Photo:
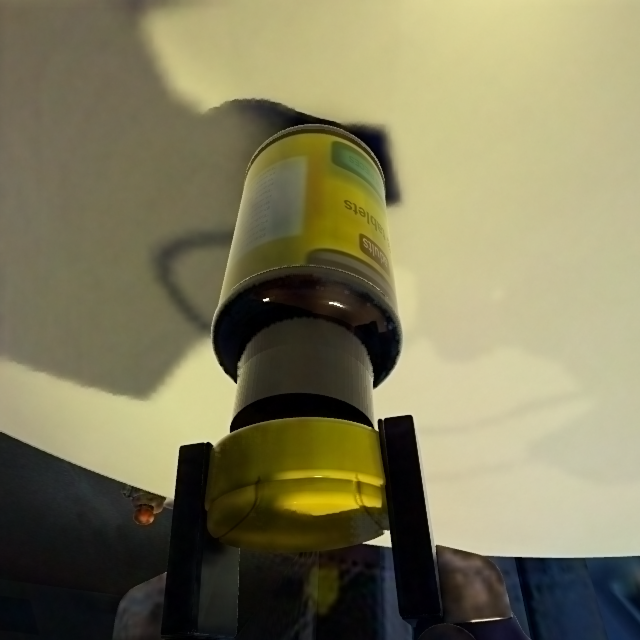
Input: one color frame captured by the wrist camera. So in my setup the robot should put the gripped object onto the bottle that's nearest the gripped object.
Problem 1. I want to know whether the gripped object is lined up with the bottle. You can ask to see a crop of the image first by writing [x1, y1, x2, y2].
[140, 300, 390, 550]
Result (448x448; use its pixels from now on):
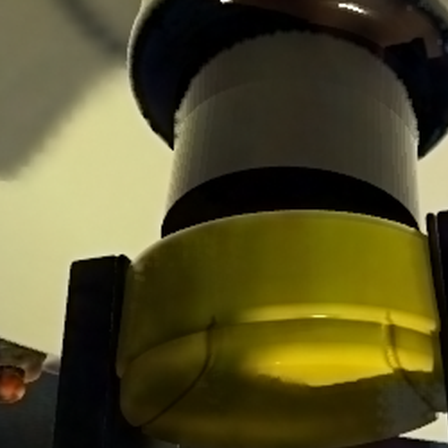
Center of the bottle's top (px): x=291, y=246
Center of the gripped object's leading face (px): x=288, y=281
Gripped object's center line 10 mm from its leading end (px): x=291, y=361
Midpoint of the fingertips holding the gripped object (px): x=291, y=251
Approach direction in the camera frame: [0.03, -0.71, 0.70]
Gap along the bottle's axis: 4 mm
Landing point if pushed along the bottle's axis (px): x=290, y=255
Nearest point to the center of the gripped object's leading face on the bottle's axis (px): x=289, y=272
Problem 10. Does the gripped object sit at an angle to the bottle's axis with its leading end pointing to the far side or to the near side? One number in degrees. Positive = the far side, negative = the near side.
-8
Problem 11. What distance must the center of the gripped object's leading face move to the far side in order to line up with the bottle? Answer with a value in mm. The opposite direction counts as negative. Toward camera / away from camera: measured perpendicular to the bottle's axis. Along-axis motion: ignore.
-2
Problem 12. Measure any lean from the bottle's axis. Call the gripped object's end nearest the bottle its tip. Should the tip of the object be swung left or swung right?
It should be swung right.
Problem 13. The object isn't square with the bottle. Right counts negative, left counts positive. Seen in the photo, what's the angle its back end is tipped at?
-5°
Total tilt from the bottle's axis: 10°
